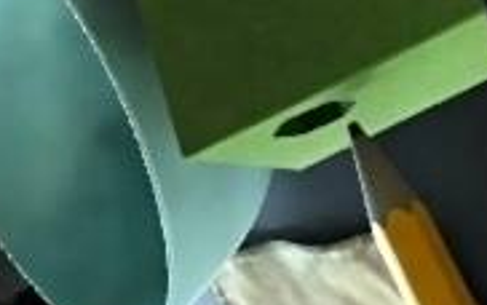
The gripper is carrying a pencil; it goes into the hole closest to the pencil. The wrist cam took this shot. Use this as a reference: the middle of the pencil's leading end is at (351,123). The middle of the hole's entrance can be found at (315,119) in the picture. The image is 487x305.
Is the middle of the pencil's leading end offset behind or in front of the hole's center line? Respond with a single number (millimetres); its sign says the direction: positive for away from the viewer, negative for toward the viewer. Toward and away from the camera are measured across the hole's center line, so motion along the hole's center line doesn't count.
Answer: -7
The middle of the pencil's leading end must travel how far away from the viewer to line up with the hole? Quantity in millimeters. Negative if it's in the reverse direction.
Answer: 7
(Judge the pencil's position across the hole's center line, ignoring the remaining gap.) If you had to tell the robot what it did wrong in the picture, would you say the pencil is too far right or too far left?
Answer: I'd say it's too far right.
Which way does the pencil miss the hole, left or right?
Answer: right
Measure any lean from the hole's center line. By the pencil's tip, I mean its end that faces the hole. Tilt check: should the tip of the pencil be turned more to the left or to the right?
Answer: right
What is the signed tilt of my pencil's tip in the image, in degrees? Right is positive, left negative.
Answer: -5°
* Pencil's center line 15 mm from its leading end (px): (398,219)
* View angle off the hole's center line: 76°
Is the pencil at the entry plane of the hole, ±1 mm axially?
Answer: No
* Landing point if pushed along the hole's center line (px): (340,96)
